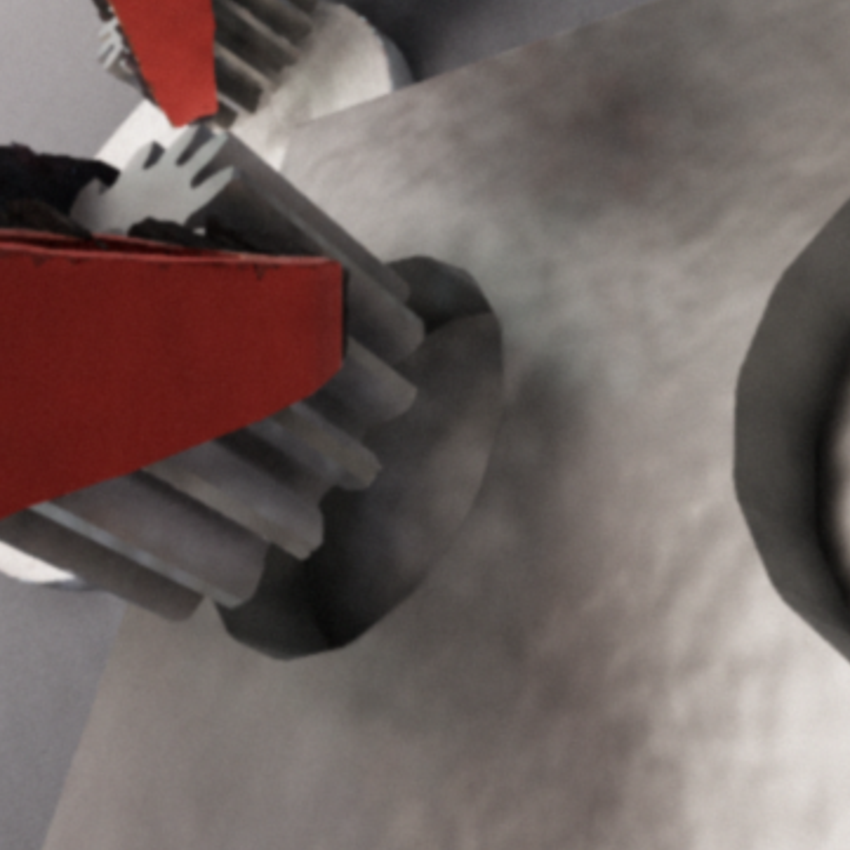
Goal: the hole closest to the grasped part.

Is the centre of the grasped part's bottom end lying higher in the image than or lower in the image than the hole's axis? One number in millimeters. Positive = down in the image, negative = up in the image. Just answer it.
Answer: 1.9

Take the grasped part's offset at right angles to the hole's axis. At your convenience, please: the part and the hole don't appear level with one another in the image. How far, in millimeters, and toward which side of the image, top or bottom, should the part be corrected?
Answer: Toward the top, 1.9 mm

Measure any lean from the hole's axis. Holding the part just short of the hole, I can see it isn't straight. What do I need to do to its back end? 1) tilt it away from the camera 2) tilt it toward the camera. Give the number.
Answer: 2

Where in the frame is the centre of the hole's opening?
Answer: (343, 442)

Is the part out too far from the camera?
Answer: Yes

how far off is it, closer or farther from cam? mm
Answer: farther, 1.9 mm

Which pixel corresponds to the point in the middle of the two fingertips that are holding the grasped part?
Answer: (231, 293)

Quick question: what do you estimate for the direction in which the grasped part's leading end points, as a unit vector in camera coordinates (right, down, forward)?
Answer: [0.52, 0.56, 0.65]

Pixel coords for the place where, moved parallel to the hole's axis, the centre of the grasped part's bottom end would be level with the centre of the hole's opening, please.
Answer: (326, 454)

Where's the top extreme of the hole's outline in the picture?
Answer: (435, 257)

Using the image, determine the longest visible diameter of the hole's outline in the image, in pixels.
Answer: 435 px

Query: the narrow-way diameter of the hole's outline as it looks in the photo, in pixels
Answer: 251 px

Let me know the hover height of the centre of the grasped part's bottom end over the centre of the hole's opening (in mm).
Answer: 7.4 mm

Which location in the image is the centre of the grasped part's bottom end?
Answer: (272, 431)
